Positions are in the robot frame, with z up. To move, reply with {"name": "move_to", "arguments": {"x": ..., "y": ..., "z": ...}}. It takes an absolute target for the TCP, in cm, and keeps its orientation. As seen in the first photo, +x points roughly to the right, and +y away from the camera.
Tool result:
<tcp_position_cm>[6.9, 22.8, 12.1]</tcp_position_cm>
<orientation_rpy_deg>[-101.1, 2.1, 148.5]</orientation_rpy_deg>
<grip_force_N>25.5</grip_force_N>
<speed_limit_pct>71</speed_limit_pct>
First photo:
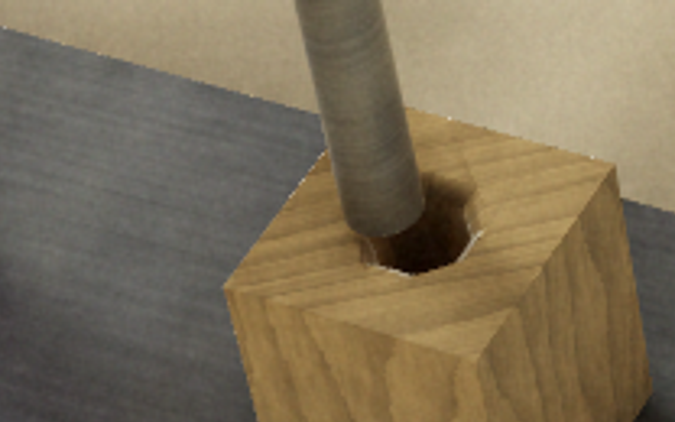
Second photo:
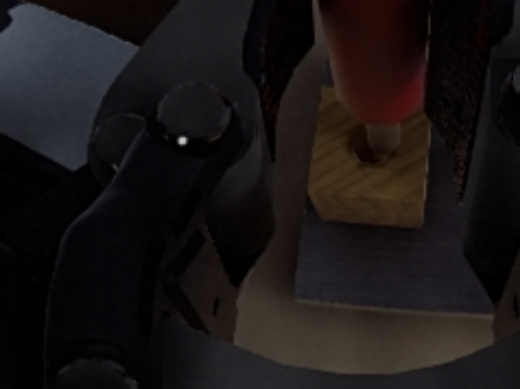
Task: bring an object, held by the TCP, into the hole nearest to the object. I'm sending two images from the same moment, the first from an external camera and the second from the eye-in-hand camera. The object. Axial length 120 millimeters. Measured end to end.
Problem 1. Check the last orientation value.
[-101.1, 2.1, 148.5]
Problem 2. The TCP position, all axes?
[6.9, 22.8, 12.1]
